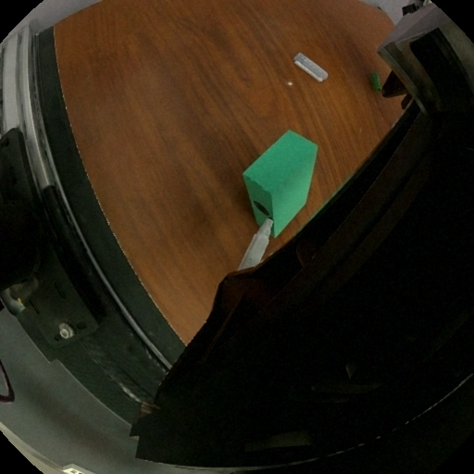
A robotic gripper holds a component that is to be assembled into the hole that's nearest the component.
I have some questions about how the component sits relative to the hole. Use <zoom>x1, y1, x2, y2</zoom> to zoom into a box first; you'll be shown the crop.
<zoom>230, 190, 330, 290</zoom>
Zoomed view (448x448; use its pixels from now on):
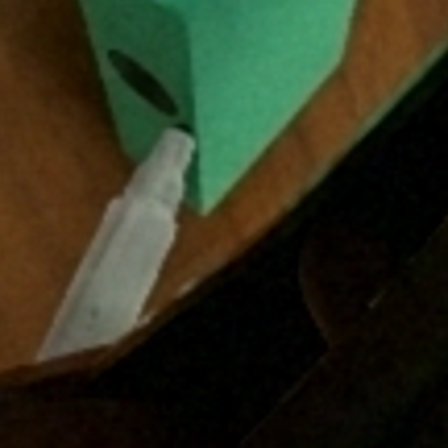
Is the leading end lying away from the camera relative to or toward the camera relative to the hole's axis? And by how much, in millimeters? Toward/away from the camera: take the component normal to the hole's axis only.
Can't tell exactly from this view: probably between 14.0 mm toward and 4.0 mm toward. A closer look or another angle would help.
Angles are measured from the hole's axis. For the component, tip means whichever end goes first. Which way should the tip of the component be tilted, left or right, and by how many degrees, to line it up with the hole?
Right, 16 degrees
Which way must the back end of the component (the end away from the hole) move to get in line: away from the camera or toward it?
Away from the camera
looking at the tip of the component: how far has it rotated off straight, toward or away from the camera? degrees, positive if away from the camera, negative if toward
+12°
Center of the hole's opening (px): (142, 82)
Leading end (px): (185, 124)
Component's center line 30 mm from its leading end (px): (99, 311)
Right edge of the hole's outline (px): (172, 110)
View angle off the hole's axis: 75°
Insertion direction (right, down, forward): [0.68, -0.73, 0.09]
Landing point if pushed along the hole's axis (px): (196, 112)
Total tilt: 20°
